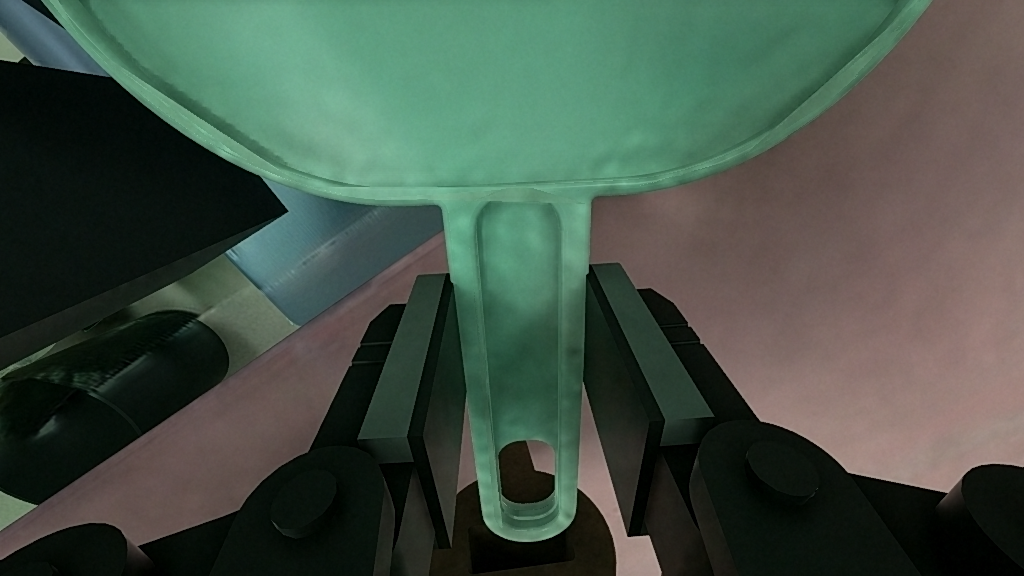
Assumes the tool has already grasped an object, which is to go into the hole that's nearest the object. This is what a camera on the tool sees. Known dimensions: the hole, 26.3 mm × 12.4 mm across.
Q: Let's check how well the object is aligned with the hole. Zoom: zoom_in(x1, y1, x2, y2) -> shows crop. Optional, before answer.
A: zoom_in(300, 96, 780, 576)
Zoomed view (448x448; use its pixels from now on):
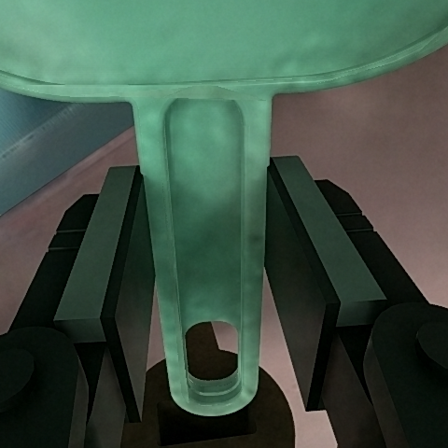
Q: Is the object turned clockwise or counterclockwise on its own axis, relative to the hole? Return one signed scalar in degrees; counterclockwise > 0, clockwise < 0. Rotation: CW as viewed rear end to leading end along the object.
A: -4
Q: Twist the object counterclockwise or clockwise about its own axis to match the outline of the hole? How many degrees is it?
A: counterclockwise, 4 degrees
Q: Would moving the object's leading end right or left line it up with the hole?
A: left
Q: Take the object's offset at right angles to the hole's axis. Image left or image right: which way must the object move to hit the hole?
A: Image left
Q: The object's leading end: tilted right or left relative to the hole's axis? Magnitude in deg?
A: 0 degrees
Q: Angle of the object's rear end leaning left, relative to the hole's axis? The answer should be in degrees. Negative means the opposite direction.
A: 0
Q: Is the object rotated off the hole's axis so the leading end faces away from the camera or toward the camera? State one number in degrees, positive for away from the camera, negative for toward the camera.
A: 1
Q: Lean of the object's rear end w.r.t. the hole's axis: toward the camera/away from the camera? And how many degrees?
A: toward, 1 degree
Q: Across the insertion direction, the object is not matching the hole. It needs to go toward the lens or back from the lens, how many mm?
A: Back from the lens, 2.2 mm.
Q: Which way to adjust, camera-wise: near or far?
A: Far.
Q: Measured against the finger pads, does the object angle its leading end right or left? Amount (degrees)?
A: left, 1 degree
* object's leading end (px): (214, 403)
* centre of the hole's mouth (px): (204, 416)
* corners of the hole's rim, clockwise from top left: (156, 401), (247, 390), (258, 433), (156, 447)
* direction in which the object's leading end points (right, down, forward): [0.05, 0.92, 0.39]
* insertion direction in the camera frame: [0.04, 0.93, 0.37]
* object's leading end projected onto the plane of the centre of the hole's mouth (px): (215, 424)
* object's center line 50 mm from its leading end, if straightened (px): (208, 234)
